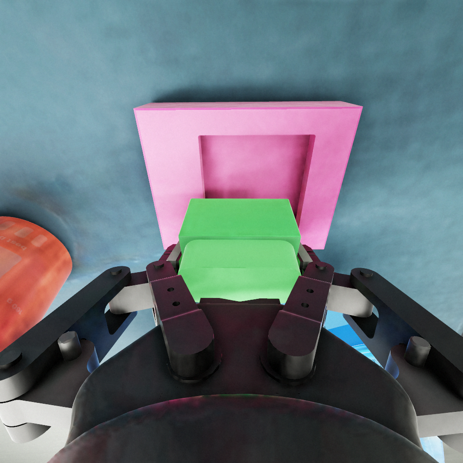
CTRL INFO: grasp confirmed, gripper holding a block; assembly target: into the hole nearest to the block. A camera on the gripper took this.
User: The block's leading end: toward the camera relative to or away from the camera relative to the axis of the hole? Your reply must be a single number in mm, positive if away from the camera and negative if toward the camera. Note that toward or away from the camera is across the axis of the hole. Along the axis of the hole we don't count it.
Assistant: +32

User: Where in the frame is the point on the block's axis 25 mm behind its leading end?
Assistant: (238, 262)

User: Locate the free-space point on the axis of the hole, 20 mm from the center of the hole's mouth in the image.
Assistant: (256, 203)

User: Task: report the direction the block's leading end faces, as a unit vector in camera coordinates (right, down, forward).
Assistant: [0.03, -0.61, 0.79]

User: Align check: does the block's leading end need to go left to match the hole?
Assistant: no

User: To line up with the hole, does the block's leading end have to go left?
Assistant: no

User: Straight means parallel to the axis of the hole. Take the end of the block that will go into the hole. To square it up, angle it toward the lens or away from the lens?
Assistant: Away from the lens

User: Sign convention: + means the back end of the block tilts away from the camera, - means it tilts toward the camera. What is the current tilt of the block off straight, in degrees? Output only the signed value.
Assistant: +4

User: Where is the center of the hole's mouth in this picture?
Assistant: (254, 189)

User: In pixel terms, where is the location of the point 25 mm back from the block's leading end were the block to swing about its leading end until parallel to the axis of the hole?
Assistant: (239, 260)

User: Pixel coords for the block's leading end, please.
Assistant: (238, 236)

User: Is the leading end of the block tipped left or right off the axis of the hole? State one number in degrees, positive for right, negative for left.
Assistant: +2

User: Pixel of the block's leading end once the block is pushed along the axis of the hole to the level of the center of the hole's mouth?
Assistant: (238, 231)

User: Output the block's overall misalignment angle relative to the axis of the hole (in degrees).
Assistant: 4 deg

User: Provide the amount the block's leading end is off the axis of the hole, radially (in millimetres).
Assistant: 34 mm
